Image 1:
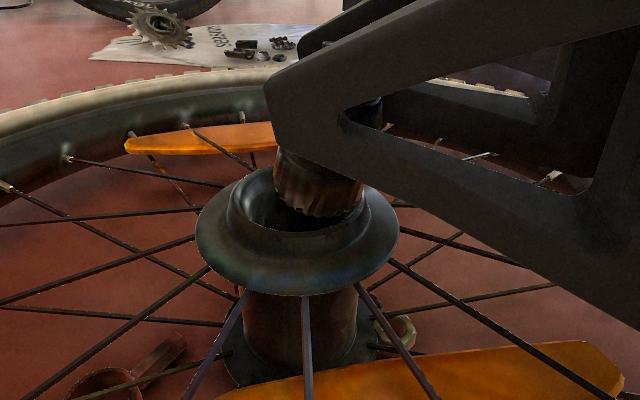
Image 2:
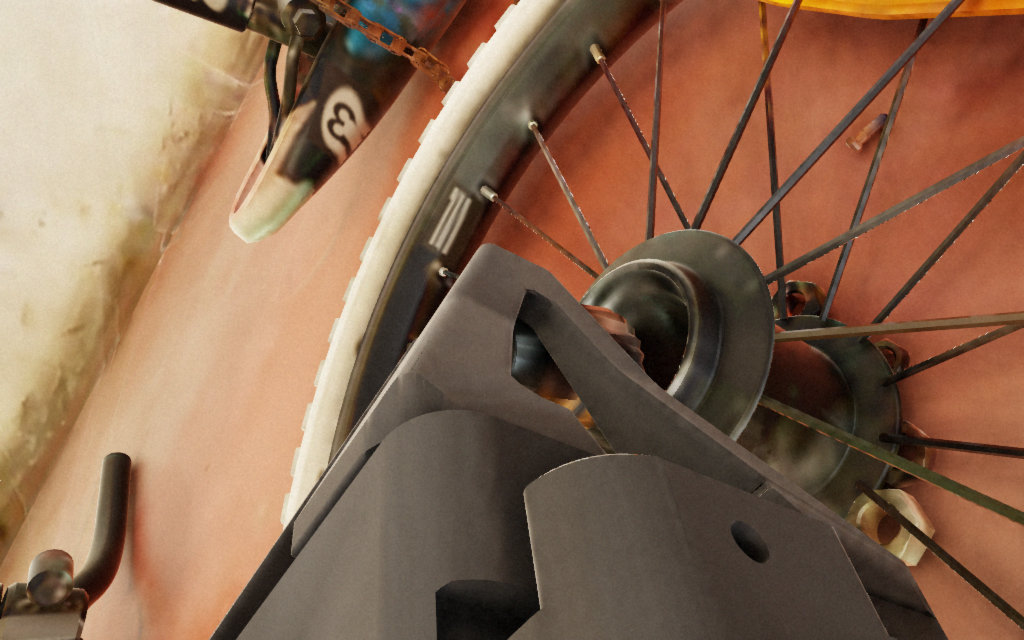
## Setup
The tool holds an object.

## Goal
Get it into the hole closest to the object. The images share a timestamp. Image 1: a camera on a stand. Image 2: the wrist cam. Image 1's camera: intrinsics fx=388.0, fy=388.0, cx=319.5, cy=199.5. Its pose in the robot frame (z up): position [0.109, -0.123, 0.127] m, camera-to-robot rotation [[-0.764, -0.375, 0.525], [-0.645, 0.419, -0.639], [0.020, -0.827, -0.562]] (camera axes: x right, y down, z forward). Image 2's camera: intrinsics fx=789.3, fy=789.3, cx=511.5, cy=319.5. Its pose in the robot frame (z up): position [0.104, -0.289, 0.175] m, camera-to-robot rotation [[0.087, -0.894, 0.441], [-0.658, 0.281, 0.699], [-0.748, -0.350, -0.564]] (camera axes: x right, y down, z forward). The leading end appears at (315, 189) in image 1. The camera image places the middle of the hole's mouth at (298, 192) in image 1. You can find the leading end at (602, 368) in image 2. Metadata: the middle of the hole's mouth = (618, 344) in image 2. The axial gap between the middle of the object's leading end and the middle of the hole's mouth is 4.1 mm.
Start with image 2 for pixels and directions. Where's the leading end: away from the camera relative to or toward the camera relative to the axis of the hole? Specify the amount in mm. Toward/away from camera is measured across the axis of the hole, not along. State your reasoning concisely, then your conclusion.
Image 2: leading end at (602, 368), hole at (618, 344)
Image 1: leading end at (315, 189), hole at (298, 192)
Let g be the gap along the axis, d the offset away from image 2's camera, and s the offset downward in image 2
s ≈ 5.8 mm
In image 2 it looks 0.6 mm out along the axis: 0.74 g + 0.67 d - 0.02 s = 0.6
In image 1 it looks 4.7 mm across the axis (right is positive): -0.97 d + 0.24 s = 4.7
Solving: g = 4.1 mm, d = -3.4 mm
Answer: Toward, 3.4 mm

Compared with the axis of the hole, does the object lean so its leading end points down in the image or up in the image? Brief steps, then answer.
Leading end at (602, 368)
20 mm back along its center line: (527, 359)
If it were straight, that would be at (528, 334)
The difference has a component of 22.5 px down in the image
At about 5.5 px/mm, that's 22.5 / 5.5 = 4.1 mm
Its tail end leans asin(4.1 / 20) = 12° that way, so its leading end points up in the image
Answer: Up

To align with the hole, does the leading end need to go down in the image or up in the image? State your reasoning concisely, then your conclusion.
Leading end at (602, 368), hole at (618, 344)
Gap along the axis ≈ 4.1 mm
Pushed straight in, it lands at (616, 375)
Its miss has a component of 28.8 px down in the image
Scale that way ≈ 4.95 px/mm
Offset = 28.8 / 4.95 = 5.8 mm
Answer: Up

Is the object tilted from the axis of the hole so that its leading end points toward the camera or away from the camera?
Away
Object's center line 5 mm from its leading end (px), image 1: (319, 175)
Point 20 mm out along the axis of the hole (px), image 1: (297, 126)
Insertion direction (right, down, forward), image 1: [-0.02, 0.83, 0.56]
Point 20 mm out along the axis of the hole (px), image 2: (547, 309)
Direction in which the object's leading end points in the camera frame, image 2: [0.75, 0.12, 0.65]
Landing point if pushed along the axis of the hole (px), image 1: (315, 201)

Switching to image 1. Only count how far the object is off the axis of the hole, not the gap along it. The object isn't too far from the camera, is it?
No, it isn't.

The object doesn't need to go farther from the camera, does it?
Yes, it does.

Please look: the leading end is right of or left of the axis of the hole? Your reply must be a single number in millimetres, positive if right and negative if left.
4.9

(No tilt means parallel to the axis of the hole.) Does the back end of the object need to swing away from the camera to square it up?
Yes
